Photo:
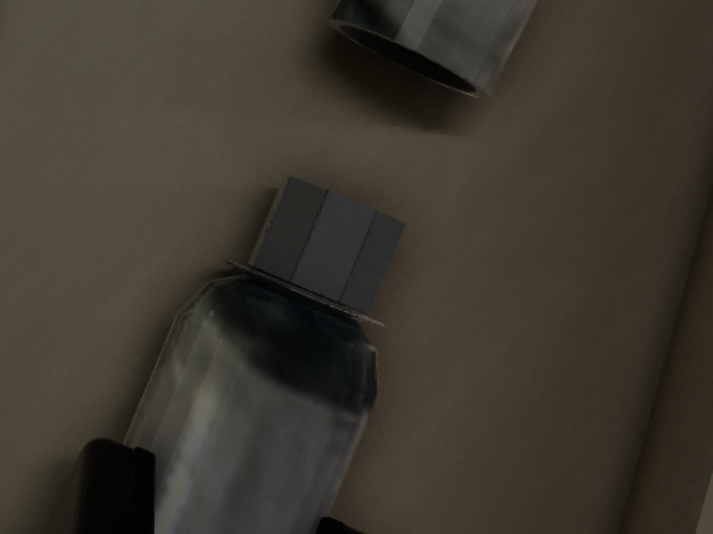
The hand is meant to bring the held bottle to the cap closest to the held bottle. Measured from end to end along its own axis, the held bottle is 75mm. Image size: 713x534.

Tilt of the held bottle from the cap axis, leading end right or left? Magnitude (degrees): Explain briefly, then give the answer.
Leading end at (344, 199)
30 mm back along its center line: (230, 474)
If it were straight, that would be at (210, 464)
The difference has a component of 22.2 px right
At about 10.01 px/mm, that's 22.2 / 10.01 = 2.2 mm
Its rear end leans asin(2.2 / 30) = 4° that way, so its leading end points left
Answer: left, 4°
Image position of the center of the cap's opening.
(407, 58)
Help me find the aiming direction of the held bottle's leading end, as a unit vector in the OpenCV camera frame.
[0.38, -0.92, -0.01]
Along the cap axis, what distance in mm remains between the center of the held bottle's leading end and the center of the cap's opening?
15.2 mm
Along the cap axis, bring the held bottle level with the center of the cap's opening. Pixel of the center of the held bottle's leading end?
(412, 64)
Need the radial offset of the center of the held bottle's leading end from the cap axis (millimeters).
2.3 mm
